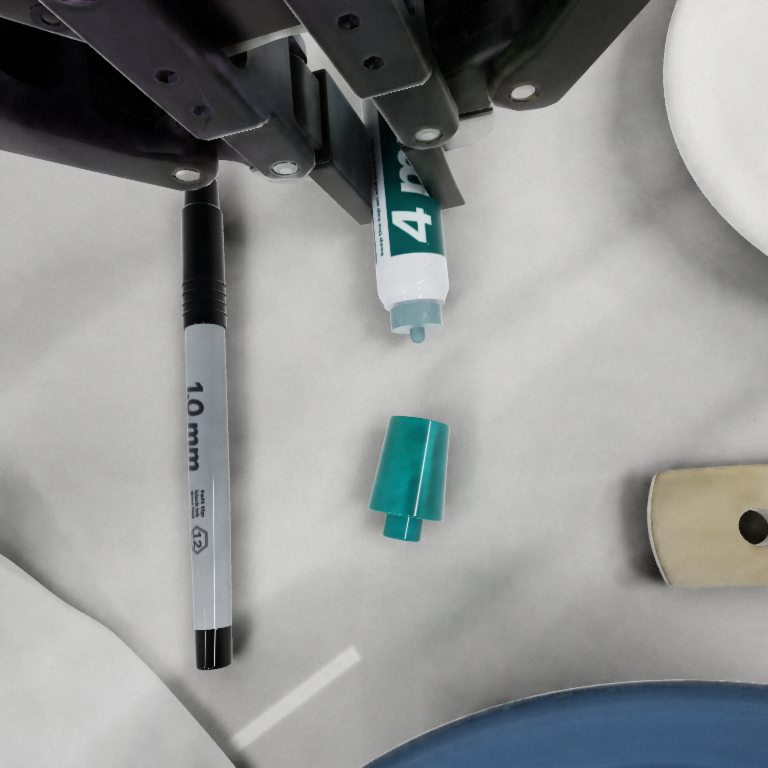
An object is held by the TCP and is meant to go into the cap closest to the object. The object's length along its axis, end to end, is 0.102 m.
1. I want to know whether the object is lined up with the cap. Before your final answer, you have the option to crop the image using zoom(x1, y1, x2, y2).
zoom(250, 150, 590, 490)
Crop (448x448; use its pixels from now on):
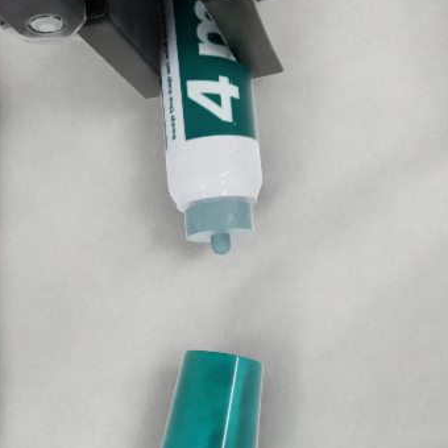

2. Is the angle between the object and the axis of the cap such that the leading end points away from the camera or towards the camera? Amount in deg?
away, 5°

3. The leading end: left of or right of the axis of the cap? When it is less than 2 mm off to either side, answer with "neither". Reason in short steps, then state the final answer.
Leading end at (222, 255), cap at (223, 357)
Gap along the axis ≈ 18.4 mm
Pushed straight in, it lands at (206, 353)
Its miss has a component of 17.8 px left
Scale that way ≈ 5.5 px/mm
Offset = 17.8 / 5.5 = 3.2 mm
So: left

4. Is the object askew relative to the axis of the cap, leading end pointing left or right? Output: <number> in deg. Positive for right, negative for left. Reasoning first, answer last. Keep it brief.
Leading end at (222, 255)
30 mm back along its center line: (207, 98)
If it were straight, that would be at (246, 104)
The difference has a component of 39.0 px left
At about 5.29 px/mm, that's 39.0 / 5.29 = 7.4 mm
Its rear end leans asin(7.4 / 30) = 14° that way, so its leading end points right
So: +14

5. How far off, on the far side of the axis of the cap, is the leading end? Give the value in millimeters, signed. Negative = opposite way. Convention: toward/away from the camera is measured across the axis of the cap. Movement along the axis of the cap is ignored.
-2.8
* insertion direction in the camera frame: [-0.16, 0.97, -0.17]
